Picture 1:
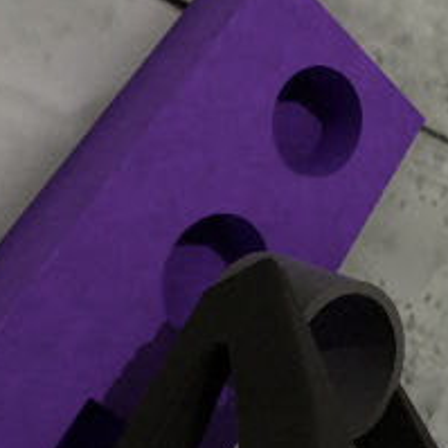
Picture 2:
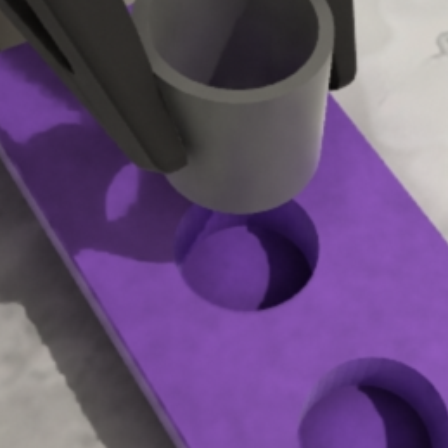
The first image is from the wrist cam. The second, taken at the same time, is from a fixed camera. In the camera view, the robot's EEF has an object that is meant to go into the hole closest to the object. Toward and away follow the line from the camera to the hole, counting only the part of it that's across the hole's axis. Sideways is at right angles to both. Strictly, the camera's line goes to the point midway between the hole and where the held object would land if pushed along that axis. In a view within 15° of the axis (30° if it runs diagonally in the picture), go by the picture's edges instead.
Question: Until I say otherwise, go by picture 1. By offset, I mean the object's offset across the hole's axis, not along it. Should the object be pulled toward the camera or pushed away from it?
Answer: pushed

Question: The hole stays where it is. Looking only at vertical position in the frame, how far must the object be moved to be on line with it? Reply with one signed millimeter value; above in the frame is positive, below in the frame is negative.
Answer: +4.2 mm
